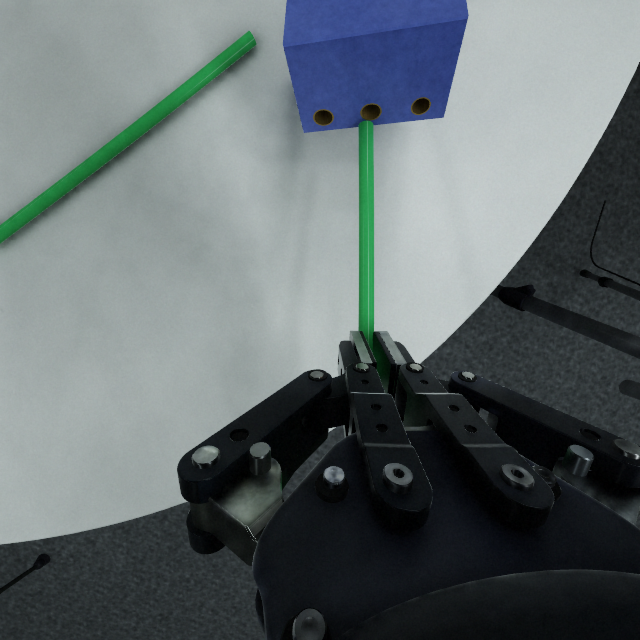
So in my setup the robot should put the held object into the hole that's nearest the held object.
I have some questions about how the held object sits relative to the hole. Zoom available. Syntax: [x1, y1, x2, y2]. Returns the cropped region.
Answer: [320, 80, 420, 180]
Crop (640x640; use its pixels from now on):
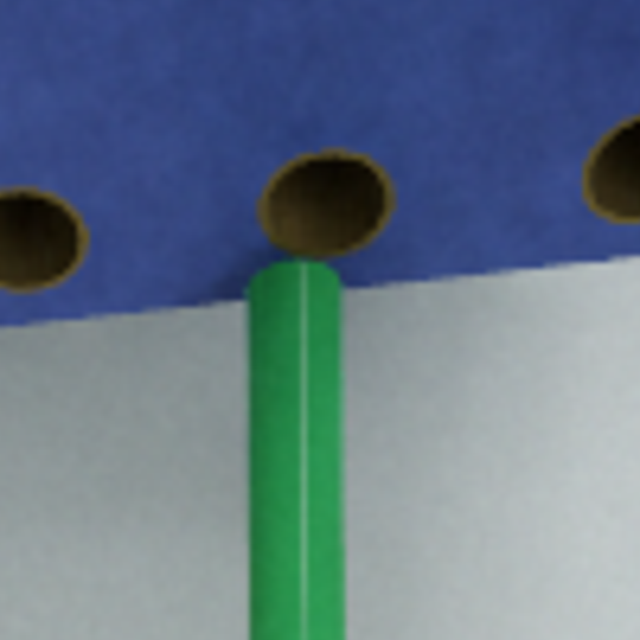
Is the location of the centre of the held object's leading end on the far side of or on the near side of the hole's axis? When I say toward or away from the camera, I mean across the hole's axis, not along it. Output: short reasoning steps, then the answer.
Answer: Leading end at (294, 291), hole at (325, 205)
Gap along the axis ≈ 2.5 mm
Pushed straight in, it lands at (293, 270)
Its miss has a component of 60.2 px to the far side
Scale that way ≈ 10.01 px/mm
Offset = 60.2 / 10.01 = 6.0 mm
Answer: Far side
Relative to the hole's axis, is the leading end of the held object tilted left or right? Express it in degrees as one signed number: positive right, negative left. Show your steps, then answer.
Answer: Leading end at (294, 291)
30 mm back along its center line: (291, 604)
If it were straight, that would be at (298, 562)
The difference has a component of 8.8 px left
At about 11.58 px/mm, that's 8.8 / 11.58 = 0.8 mm
Its back end leans asin(0.8 / 30) = 2° that way, so its leading end points right
Answer: 2
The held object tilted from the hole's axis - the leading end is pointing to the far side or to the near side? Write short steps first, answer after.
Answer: Leading end at (294, 291)
30 mm back along its center line: (291, 604)
If it were straight, that would be at (298, 562)
The difference has a component of 46.0 px to the far side
At about 8.38 px/mm, that's 46.0 / 8.38 = 5.5 mm
Its back end leans asin(5.5 / 30) = 11° that way, so its leading end points to the near side
Answer: Near side
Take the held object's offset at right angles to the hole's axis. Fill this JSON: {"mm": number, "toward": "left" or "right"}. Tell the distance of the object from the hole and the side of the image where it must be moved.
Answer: {"mm": 3.0, "toward": "right"}
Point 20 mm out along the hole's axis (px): (330, 386)
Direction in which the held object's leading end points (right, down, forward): [0.02, -0.99, 0.11]
